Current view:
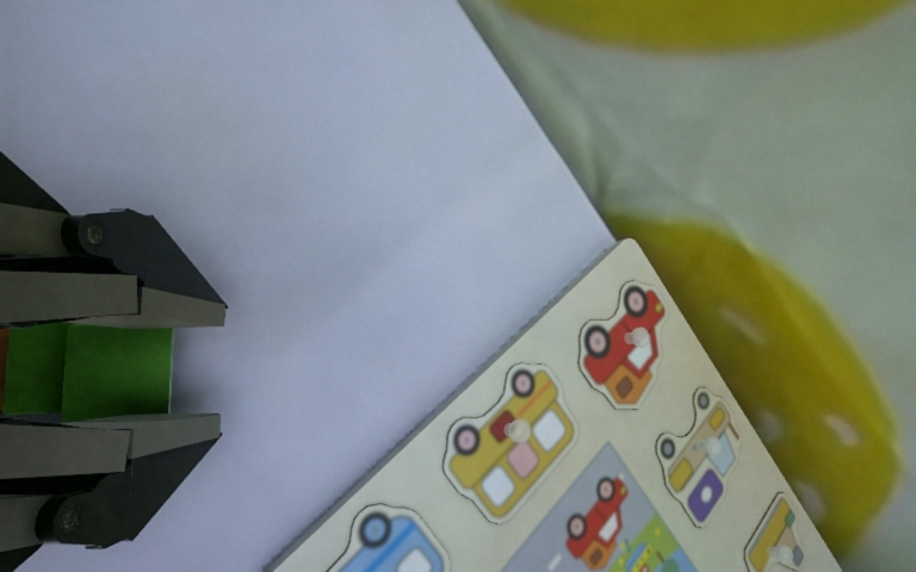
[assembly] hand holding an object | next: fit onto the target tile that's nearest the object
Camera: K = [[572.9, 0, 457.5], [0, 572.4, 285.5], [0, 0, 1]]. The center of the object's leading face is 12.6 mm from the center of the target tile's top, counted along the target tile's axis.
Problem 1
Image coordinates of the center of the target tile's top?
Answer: (63, 365)

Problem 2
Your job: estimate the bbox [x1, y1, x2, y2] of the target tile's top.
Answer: [1, 319, 119, 415]

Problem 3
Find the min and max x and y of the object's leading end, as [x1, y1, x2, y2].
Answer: [64, 325, 174, 421]

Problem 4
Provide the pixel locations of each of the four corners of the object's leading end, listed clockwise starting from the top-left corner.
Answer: (71, 325), (174, 325), (170, 417), (64, 421)

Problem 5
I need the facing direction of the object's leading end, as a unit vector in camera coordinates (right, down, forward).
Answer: [-0.25, 0.14, 0.96]

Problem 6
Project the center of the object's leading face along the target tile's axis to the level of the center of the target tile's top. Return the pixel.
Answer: (123, 372)

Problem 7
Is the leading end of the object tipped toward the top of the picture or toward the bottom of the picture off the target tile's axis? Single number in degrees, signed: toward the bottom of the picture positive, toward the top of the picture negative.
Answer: -1

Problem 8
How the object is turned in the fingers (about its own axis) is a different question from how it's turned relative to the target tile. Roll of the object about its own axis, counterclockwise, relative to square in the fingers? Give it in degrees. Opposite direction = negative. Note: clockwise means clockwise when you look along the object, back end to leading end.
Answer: 0

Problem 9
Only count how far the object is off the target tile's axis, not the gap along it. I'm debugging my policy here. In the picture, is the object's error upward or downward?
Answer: Downward

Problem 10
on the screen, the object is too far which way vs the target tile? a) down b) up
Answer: a

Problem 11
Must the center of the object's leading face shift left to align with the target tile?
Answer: yes

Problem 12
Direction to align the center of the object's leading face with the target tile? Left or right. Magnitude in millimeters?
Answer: left, 14.9 mm
